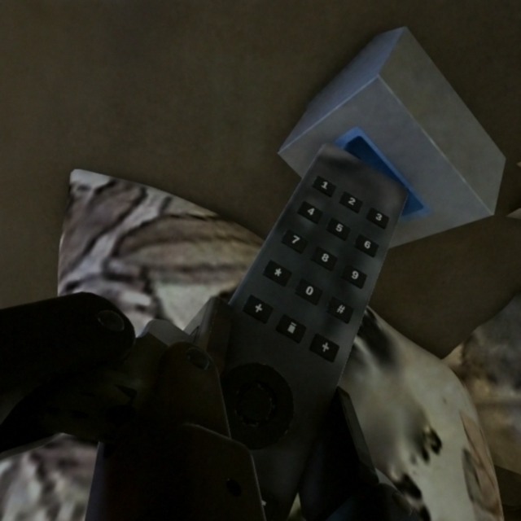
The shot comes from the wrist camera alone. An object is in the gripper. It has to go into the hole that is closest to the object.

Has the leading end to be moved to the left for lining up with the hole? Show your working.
Leading end at (357, 178), hole at (374, 182)
Gap along the axis ≈ 1.5 mm
Pushed straight in, it lands at (358, 176)
Its miss has a component of 16.8 px to the left
Scale that way ≈ 2.22 px/mm
Offset = 16.8 / 2.22 = 7.6 mm
So: no
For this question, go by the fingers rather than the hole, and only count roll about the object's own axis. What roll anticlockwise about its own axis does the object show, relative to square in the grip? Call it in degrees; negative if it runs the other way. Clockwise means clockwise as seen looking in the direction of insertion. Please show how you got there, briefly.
Across its leading end, its midline runs from (317, 154) to (397, 201)
Square in the fingers, that would run from (322, 149) to (391, 206)
So it's rolled about 11° anticlockwise
So: 11
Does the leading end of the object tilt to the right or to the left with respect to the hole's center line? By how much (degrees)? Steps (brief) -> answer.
Leading end at (357, 178)
50 mm back along its center line: (319, 260)
If it were straight, that would be at (317, 259)
The difference has a component of 2.2 px to the right
At about 2.57 px/mm, that's 2.2 / 2.57 = 0.9 mm
Its rear end leans asin(0.9 / 50) = 1° that way, so its leading end points to the left
So: left, 1°
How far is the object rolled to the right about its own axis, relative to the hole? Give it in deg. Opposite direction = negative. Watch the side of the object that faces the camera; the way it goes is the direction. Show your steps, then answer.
Across its leading end, its midline runs from (317, 154) to (397, 201)
Matched to the hole, that would run from (326, 145) to (386, 208)
So it's rolled about 19° to the left
So: -19
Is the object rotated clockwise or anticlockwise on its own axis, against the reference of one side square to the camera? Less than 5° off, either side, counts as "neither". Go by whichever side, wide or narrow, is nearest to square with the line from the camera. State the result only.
clockwise
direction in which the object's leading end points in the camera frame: [0.42, -0.75, 0.51]
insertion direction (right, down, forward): [0.44, -0.74, 0.51]
